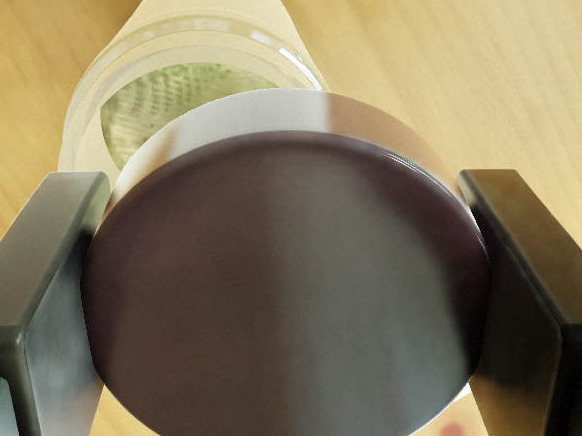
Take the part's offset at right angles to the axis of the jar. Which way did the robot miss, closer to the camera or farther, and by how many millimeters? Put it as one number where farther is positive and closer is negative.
+4.4 mm
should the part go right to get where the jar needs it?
no
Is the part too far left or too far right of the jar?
right
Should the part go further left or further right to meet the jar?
left
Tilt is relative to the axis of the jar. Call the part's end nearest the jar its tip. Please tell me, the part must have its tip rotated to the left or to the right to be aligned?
To the left.
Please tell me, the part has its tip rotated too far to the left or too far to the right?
Too far to the right.
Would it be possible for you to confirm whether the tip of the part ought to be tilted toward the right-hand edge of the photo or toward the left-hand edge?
It ought to be tilted toward the left-hand edge.
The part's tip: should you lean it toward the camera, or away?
away
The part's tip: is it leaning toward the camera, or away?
toward
